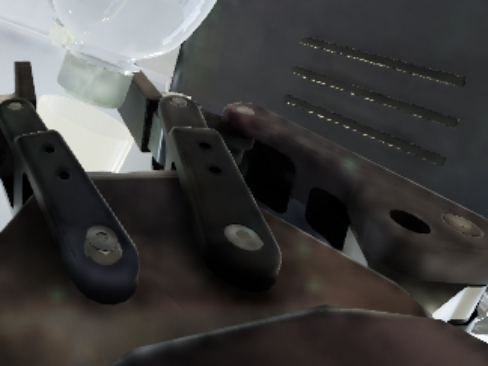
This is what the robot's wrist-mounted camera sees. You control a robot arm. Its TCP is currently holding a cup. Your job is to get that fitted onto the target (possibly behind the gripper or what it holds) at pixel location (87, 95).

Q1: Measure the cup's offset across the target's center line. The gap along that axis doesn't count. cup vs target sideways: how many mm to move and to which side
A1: 2.0 mm, left
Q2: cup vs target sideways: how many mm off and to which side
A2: 2.0 mm, right
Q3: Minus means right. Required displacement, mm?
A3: 2.0 mm
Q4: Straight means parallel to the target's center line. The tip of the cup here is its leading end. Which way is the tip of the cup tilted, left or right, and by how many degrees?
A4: Right, 2 degrees
